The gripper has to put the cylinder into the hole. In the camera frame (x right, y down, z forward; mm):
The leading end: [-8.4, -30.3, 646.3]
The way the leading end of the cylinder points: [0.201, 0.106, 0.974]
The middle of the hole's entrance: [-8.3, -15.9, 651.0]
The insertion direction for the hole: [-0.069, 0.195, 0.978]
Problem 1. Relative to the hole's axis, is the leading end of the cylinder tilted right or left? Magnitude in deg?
16 degrees right

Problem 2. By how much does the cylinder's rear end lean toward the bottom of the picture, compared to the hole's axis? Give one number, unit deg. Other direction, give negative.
+5

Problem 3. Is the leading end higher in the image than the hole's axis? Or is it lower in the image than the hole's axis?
Higher

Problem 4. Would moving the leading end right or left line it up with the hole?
Right
